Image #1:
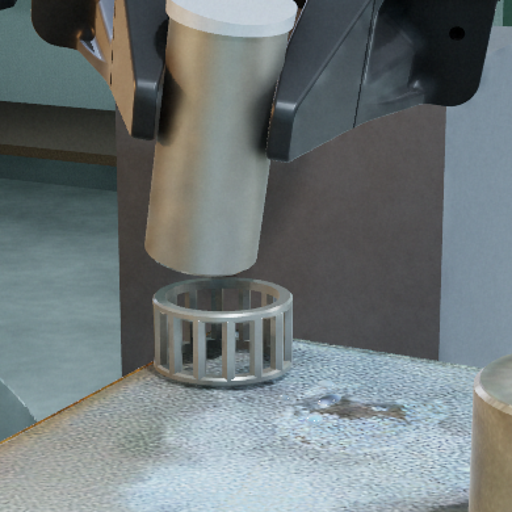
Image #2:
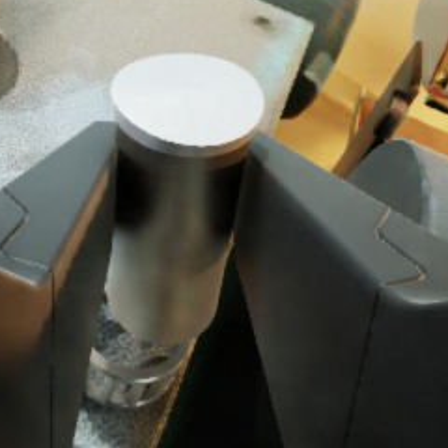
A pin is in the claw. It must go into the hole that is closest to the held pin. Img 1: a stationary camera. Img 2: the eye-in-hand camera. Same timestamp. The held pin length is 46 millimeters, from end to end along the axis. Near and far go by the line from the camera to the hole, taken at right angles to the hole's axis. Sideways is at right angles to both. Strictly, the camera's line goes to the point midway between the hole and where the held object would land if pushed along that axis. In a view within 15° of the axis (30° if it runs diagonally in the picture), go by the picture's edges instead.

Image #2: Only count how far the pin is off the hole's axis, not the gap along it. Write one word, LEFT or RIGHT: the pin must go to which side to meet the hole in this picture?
LEFT
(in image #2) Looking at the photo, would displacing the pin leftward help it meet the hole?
Yes
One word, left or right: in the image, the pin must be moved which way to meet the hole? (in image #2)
left
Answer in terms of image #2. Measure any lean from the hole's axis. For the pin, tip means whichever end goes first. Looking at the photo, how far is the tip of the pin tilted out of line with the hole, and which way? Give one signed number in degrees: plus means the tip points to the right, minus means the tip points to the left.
11°
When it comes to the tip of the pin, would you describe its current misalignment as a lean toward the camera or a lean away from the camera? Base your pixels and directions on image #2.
Toward
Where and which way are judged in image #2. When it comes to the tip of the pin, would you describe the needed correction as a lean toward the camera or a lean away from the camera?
Away
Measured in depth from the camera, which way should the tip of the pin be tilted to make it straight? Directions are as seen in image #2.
Away from the camera
